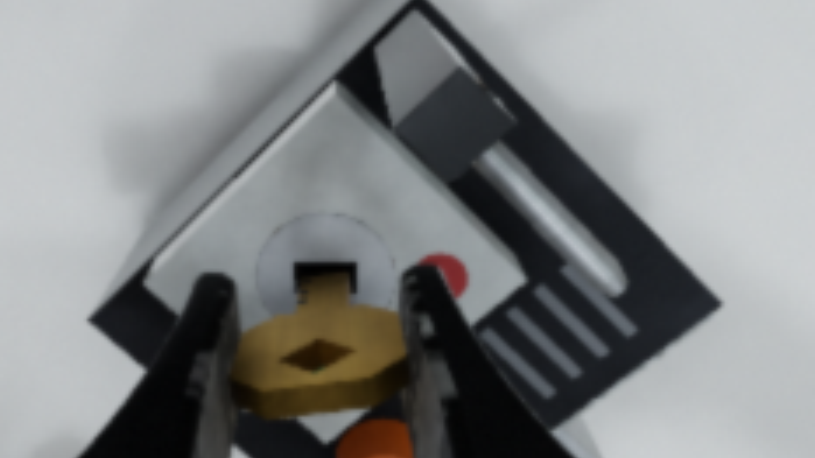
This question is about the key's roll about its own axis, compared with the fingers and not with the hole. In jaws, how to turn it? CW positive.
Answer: +8°
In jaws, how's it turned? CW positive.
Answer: -8°
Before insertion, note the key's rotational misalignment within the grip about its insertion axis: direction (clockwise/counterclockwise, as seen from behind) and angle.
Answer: Counterclockwise, 8°
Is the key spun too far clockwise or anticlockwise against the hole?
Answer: anticlockwise
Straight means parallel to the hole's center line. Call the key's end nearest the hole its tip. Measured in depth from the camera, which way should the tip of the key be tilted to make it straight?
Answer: Toward the camera
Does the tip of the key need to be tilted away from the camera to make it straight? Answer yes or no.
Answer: no
